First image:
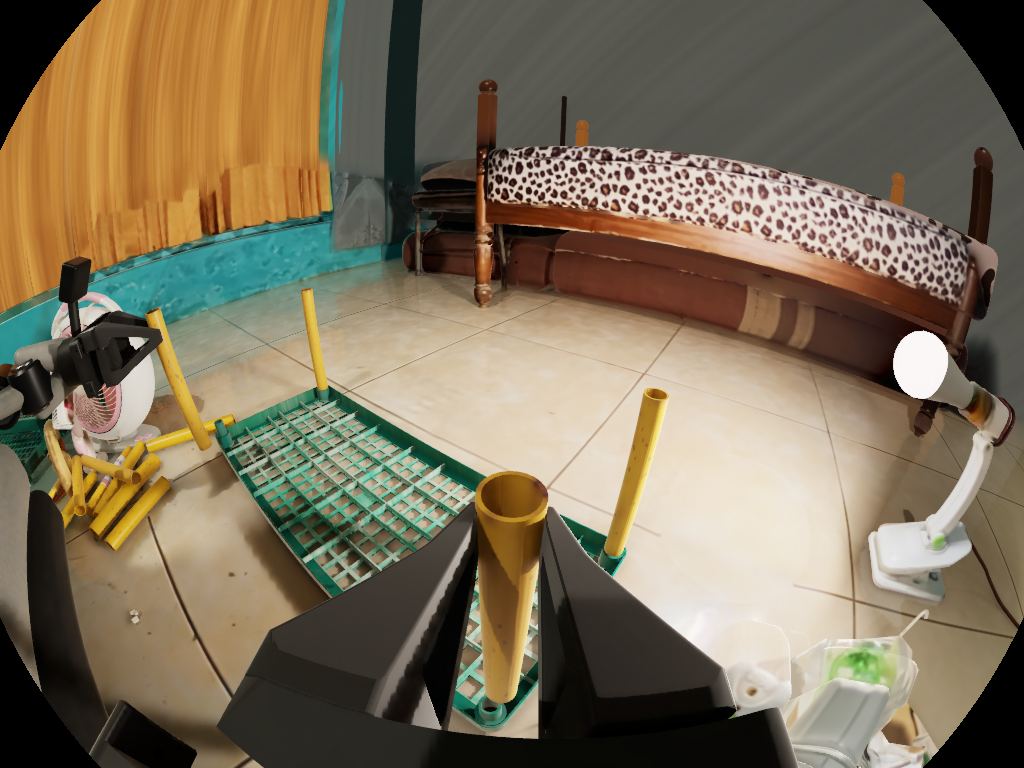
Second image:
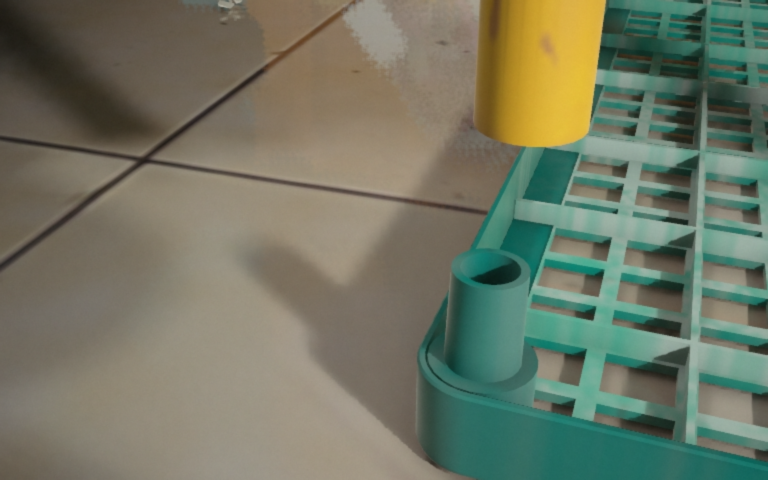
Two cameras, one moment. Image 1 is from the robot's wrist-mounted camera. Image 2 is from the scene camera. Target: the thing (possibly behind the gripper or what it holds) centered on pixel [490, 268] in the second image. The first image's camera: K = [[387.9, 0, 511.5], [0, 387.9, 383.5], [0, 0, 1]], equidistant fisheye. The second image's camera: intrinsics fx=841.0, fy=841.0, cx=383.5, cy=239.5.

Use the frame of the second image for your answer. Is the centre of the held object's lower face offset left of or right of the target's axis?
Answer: right
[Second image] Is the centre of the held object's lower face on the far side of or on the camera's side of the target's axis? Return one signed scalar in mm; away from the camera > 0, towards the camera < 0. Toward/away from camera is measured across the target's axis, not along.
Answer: -5
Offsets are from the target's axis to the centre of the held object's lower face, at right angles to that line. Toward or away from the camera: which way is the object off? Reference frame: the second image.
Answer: Toward the camera
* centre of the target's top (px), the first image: (490, 704)
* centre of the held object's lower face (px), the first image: (500, 689)
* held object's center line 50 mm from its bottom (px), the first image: (502, 663)
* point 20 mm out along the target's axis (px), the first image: (489, 696)
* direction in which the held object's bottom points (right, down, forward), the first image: [-0.04, 0.88, 0.48]
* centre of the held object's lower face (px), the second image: (530, 123)
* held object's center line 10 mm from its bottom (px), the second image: (535, 66)
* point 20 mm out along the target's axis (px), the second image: (499, 176)
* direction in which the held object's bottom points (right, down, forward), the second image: [0.00, 0.86, 0.51]
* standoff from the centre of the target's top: 33 mm
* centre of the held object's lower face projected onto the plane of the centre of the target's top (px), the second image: (513, 285)
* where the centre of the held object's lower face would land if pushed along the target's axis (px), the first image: (500, 702)
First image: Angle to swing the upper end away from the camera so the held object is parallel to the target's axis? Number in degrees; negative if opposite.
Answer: 1.1
